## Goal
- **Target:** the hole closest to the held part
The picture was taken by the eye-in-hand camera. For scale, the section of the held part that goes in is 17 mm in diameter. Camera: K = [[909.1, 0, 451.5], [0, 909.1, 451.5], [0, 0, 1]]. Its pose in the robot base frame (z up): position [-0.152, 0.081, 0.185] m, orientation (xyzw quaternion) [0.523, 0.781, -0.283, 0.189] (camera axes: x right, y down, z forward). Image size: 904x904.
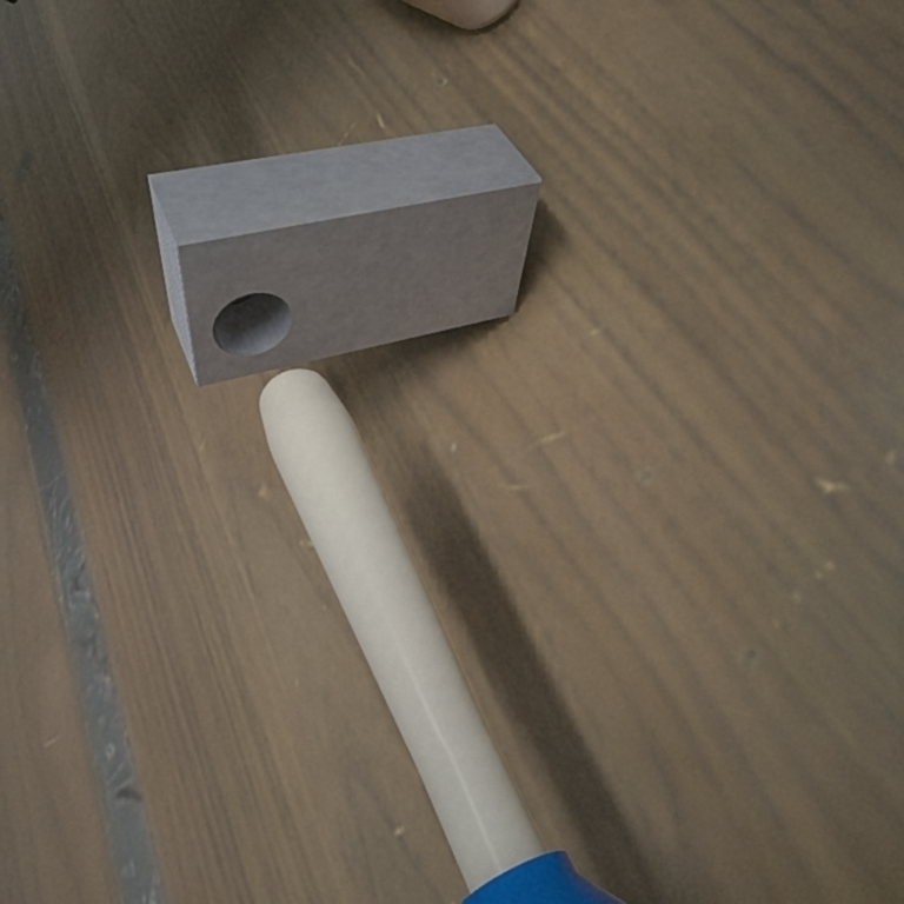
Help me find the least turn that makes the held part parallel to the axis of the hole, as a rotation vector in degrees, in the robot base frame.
[-1, 1, 0]
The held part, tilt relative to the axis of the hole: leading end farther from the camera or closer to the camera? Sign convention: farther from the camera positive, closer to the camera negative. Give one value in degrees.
1
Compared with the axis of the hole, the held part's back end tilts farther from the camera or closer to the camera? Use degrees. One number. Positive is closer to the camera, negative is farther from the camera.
1
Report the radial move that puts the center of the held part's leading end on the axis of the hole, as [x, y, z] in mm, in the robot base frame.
[3.4, -2.0, -3.3]
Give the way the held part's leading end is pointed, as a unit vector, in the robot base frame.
[-0.51, -0.86, -0.02]
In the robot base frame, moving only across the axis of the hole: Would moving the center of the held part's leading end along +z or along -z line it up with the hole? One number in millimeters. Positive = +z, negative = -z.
-3.3
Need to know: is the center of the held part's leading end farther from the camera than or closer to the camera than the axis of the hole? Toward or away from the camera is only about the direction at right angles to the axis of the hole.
closer
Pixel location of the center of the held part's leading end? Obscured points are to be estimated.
(290, 388)
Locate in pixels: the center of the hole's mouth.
(253, 325)
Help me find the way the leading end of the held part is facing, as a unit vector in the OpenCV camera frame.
[-0.40, -0.72, 0.57]
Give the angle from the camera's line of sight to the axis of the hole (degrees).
44°
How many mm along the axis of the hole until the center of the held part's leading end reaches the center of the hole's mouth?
26.0 mm
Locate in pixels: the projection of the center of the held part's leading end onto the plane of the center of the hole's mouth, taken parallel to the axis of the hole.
(252, 307)
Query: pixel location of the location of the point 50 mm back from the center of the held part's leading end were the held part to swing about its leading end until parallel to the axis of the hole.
(381, 584)
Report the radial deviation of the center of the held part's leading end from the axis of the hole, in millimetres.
5.1 mm
